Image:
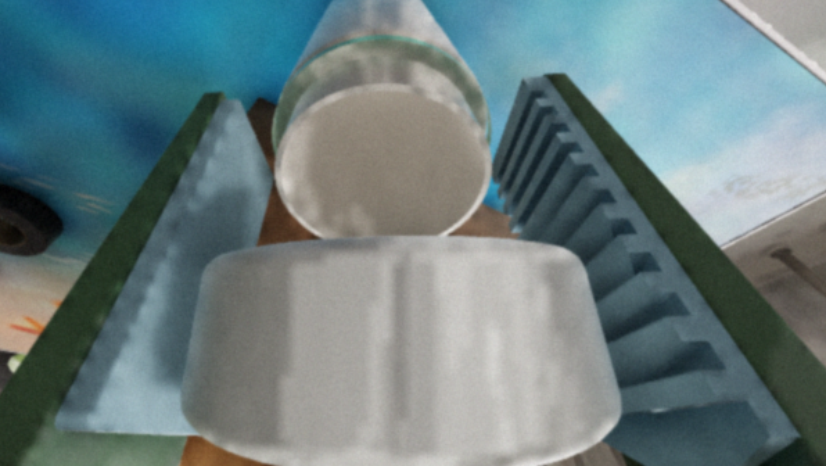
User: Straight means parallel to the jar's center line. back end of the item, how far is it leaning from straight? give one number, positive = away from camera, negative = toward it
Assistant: +29°
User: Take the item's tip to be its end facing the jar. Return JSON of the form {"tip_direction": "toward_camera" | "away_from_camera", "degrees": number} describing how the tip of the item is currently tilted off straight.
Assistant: {"tip_direction": "toward_camera", "degrees": 29}
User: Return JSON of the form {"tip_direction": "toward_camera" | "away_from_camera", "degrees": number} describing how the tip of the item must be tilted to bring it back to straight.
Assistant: {"tip_direction": "away_from_camera", "degrees": 29}
